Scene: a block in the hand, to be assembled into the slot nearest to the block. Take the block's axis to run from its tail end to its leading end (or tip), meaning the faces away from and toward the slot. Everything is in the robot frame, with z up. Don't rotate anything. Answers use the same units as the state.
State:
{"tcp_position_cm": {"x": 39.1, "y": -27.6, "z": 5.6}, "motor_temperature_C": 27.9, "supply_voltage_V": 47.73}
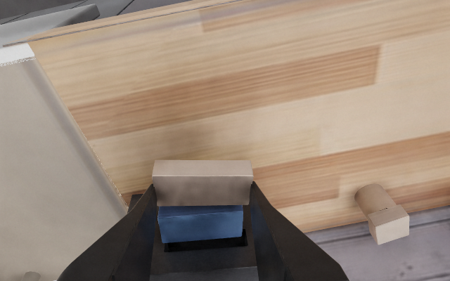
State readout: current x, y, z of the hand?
{"x": 39.1, "y": -27.6, "z": 5.6}
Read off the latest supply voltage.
47.73 V
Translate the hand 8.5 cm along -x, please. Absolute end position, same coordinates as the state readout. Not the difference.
{"x": 30.6, "y": -27.6, "z": 5.6}
